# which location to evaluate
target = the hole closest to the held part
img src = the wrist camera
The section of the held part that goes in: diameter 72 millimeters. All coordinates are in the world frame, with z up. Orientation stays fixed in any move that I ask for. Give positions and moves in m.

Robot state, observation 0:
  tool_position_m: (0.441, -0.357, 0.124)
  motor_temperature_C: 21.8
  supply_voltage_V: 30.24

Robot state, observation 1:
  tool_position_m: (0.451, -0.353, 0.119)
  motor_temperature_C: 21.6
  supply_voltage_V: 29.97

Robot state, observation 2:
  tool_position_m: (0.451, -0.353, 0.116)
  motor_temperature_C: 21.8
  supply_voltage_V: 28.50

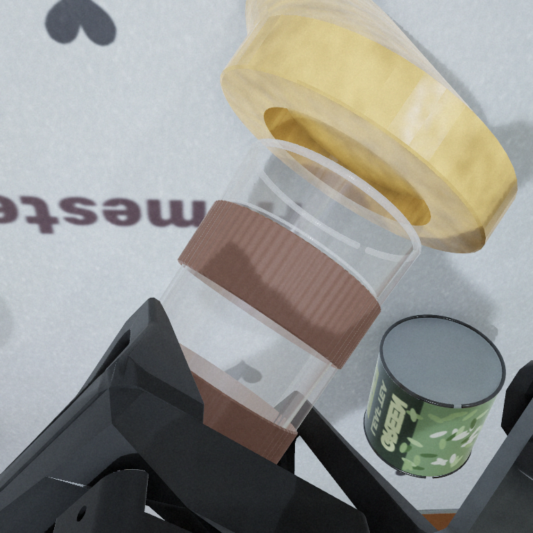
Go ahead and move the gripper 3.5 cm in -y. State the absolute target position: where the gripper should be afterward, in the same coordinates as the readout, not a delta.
(0.451, -0.388, 0.116)
